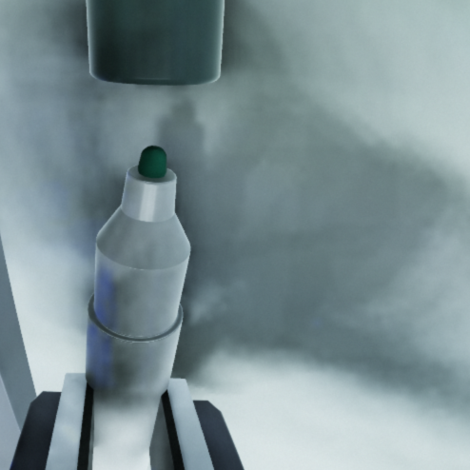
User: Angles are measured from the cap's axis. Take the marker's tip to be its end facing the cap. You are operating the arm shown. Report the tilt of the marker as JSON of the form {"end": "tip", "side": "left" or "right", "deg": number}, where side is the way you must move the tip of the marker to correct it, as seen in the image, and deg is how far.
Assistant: {"end": "tip", "side": "left", "deg": 5.0}
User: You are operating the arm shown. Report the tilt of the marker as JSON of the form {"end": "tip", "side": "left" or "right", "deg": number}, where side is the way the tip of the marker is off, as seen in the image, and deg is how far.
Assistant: {"end": "tip", "side": "right", "deg": 5.0}
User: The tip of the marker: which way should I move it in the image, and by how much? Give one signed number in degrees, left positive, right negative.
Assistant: 5.0°
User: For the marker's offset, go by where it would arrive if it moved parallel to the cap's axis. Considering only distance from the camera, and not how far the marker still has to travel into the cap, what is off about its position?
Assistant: It is too close to the camera
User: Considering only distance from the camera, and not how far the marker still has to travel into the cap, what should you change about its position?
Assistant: Move it farther from the camera
